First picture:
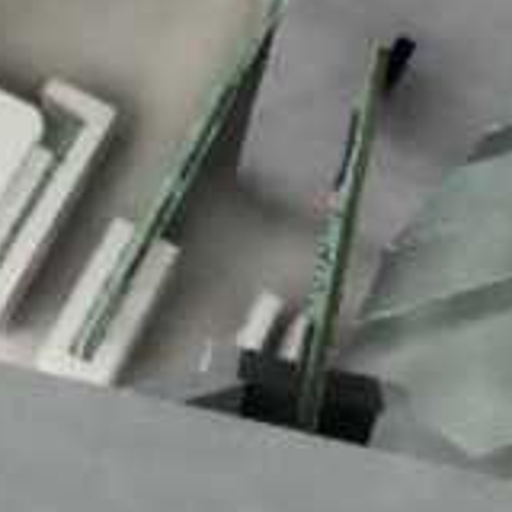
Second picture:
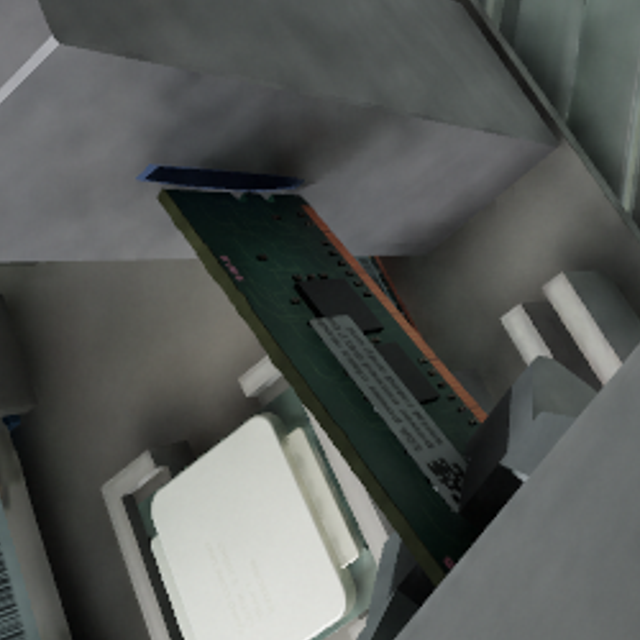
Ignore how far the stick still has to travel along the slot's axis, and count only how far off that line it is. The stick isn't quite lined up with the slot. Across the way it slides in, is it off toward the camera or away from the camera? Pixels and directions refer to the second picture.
away
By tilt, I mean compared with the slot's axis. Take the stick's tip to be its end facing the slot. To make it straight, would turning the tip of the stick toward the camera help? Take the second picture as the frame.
Yes
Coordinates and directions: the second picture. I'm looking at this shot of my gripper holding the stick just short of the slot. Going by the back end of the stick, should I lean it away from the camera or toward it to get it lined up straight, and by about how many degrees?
Away from the camera, 8°
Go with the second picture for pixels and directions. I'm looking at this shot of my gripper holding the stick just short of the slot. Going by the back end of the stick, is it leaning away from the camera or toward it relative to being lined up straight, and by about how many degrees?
Toward the camera, 8°
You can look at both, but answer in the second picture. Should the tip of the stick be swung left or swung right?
It should be swung right.
